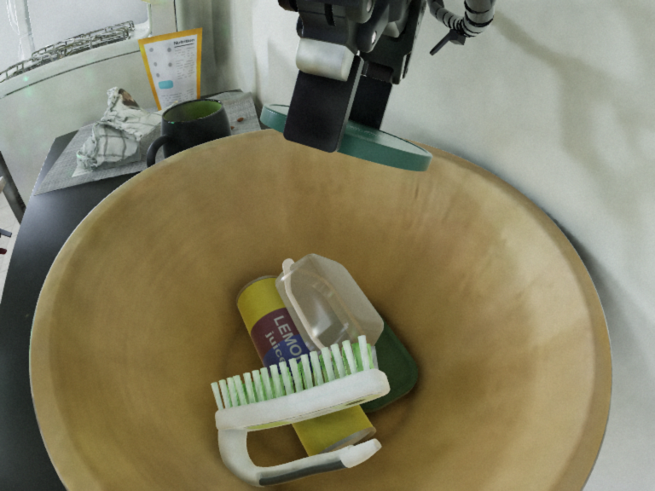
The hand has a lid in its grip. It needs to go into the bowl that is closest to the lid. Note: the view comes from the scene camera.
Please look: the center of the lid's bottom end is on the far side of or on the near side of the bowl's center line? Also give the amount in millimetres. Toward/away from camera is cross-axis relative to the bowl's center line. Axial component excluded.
far side, 37.3 mm
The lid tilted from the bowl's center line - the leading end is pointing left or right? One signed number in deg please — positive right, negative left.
-11.3
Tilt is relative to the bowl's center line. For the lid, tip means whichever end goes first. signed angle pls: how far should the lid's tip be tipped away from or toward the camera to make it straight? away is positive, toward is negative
+17.8°
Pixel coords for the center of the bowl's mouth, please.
(333,252)
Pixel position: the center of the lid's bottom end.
(345,139)
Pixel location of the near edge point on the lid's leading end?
(351,156)
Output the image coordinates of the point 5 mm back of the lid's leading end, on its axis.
(348,130)
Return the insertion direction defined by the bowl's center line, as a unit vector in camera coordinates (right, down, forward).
[-0.06, 0.72, 0.69]
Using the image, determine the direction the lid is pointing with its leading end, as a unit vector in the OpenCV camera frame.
[-0.27, 0.86, 0.43]
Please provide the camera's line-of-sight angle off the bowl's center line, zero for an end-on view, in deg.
45.5 degrees
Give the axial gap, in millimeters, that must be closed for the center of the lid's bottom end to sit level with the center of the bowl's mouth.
43.1 mm
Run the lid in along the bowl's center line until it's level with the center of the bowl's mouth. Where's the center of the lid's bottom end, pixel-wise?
(338,207)
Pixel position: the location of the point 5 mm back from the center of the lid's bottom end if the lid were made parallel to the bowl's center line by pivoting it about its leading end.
(346,130)
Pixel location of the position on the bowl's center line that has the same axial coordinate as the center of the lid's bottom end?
(340,177)
